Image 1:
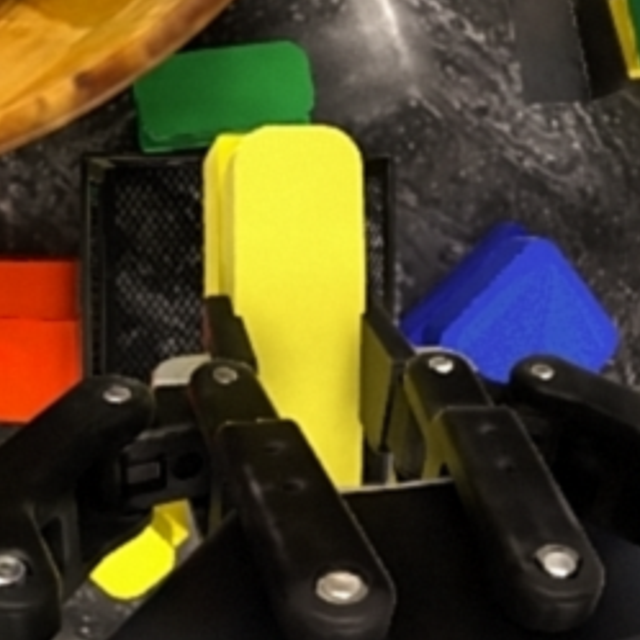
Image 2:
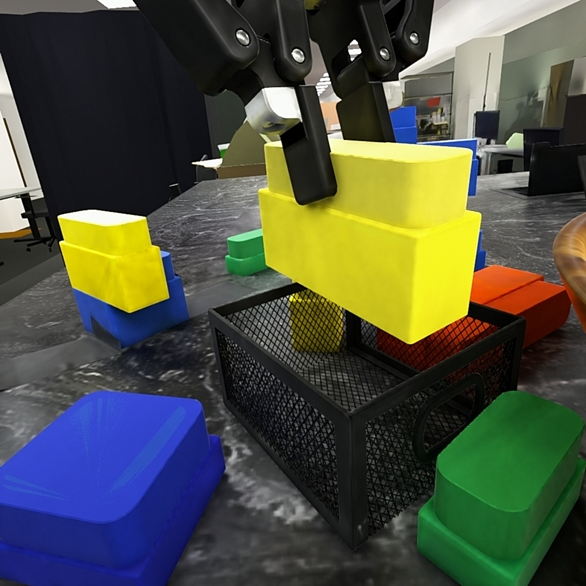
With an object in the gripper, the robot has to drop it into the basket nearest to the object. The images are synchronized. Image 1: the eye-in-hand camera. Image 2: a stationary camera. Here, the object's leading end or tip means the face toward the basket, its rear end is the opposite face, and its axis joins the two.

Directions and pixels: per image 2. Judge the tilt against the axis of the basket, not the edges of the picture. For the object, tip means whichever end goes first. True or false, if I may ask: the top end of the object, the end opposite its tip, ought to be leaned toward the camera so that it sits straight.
False
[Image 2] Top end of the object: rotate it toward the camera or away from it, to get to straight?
Away
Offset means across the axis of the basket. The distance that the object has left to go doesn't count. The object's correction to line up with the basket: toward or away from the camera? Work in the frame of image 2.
Away
